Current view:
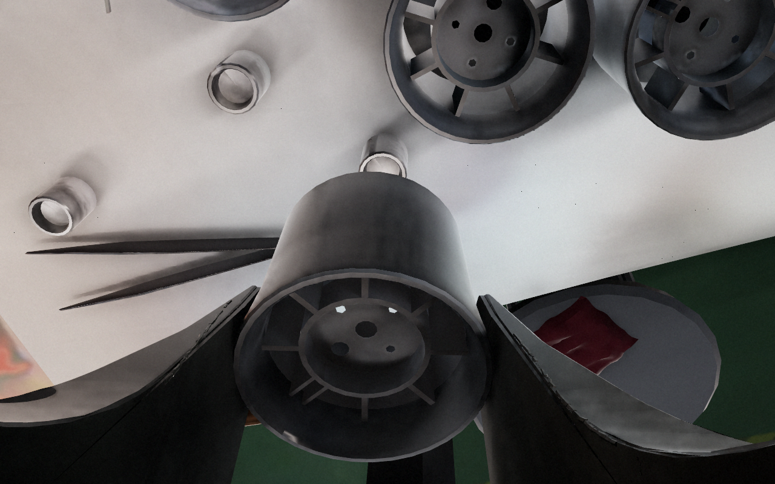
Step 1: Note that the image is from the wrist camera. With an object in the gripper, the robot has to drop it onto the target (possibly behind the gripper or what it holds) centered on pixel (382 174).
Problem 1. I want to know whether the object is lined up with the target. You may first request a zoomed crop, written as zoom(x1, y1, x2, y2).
zoom(250, 80, 640, 470)
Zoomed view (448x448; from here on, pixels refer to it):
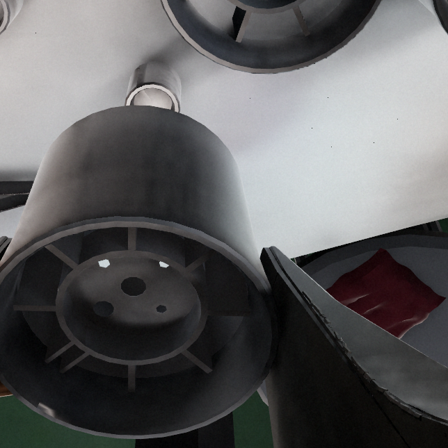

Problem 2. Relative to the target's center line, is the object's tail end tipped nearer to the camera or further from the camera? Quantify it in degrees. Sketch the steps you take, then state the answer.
If it were straight, the object would be seen about 32° from end-on
It's seen about 33° from end-on
Its tail end leans 33 - 32 = 1° further from the camera, so its leading end points nearer to the camera
Final answer: further, 1°

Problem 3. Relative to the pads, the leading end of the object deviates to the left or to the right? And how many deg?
left, 1°

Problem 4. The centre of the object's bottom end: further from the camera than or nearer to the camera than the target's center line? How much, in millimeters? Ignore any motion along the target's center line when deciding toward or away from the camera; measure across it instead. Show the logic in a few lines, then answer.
Leading end at (139, 198), target at (151, 108)
Gap along the axis ≈ 51.0 mm
Pushed straight on, it lands at (150, 114)
Its miss has a component of 5.5 px further from the camera
Scale that way ≈ 2.88 px/mm
Offset = 5.5 / 2.88 = 1.9 mm
Final answer: further, 1.9 mm

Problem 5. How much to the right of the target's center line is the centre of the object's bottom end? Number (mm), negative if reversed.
-0.2

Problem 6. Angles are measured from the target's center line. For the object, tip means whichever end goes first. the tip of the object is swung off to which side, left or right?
left

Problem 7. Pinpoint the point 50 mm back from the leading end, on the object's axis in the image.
(129, 341)

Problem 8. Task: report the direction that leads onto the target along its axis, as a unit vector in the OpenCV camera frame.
[0.04, -0.51, 0.86]

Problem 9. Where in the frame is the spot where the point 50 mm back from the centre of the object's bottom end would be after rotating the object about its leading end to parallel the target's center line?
(121, 339)

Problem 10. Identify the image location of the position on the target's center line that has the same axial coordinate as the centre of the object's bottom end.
(141, 192)
